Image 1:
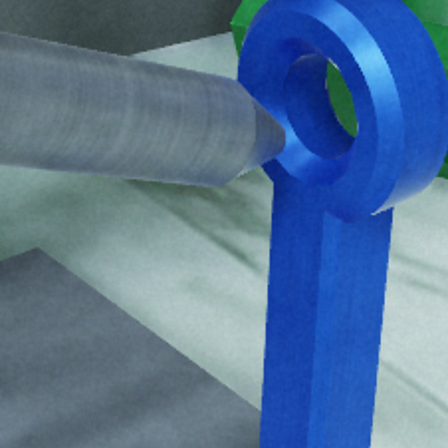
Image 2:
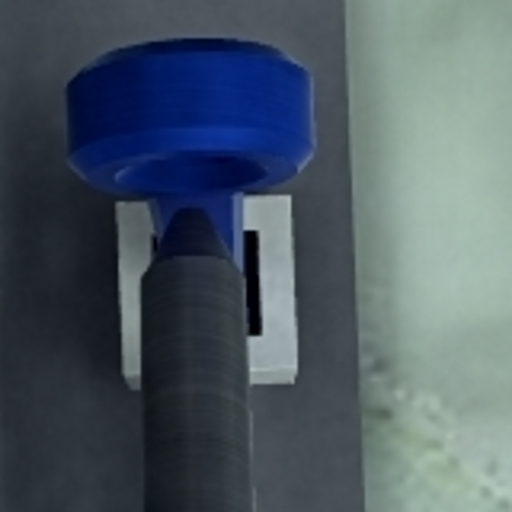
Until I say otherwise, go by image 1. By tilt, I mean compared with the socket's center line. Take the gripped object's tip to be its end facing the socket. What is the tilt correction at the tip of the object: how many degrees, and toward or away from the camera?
13° toward the camera
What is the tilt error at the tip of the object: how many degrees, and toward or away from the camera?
13° away from the camera
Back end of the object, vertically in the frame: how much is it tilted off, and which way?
19°, up
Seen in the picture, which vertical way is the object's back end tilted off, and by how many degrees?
Up, 19°
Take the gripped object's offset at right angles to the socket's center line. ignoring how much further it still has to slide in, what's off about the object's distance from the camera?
it's too far
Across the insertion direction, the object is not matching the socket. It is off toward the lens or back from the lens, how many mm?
Back from the lens, 1.7 mm.
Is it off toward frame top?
No
